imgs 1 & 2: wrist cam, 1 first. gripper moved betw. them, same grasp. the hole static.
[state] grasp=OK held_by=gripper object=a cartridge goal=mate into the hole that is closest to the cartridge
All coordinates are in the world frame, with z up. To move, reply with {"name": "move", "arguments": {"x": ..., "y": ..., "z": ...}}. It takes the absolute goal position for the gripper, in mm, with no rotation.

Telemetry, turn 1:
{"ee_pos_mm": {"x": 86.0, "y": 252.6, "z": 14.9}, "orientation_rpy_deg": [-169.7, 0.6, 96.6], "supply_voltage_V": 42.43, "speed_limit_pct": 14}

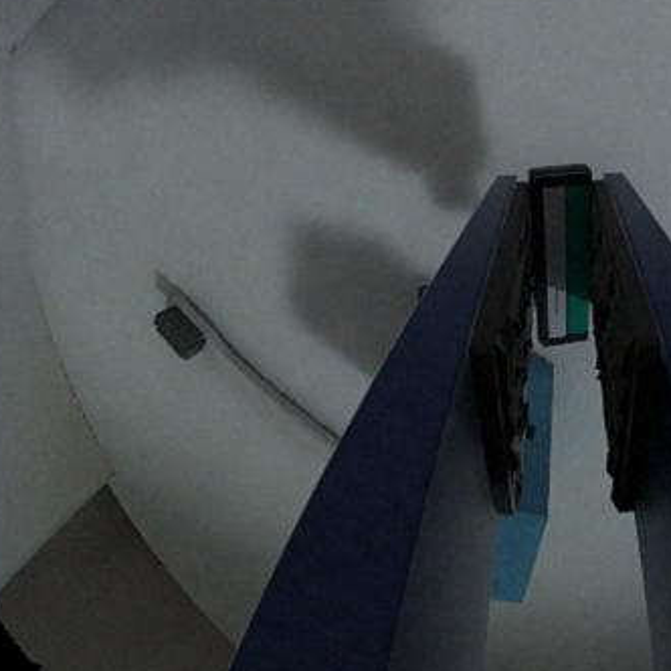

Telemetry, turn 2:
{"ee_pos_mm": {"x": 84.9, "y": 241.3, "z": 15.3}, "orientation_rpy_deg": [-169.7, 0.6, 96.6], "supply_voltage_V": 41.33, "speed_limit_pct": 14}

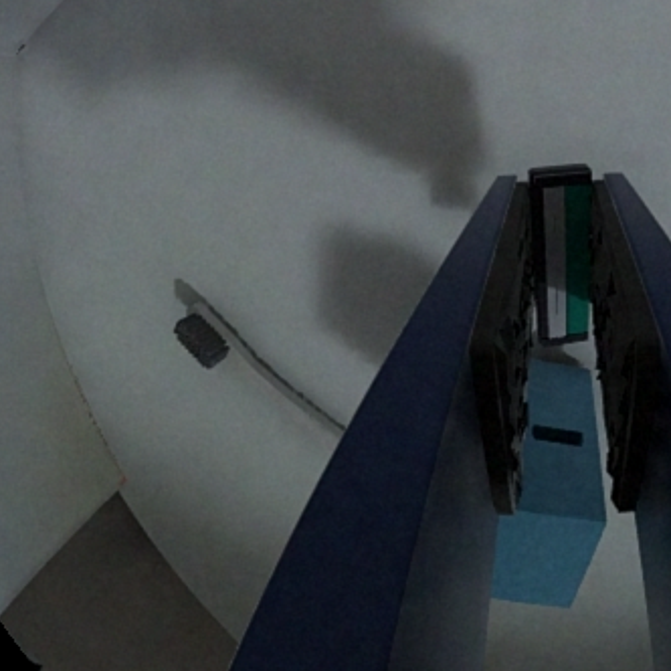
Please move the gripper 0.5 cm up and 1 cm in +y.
{"name": "move", "arguments": {"x": 84.9, "y": 251.3, "z": 20.3}}

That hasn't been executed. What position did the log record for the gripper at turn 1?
{"x": 86.0, "y": 252.6, "z": 14.9}

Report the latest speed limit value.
14%
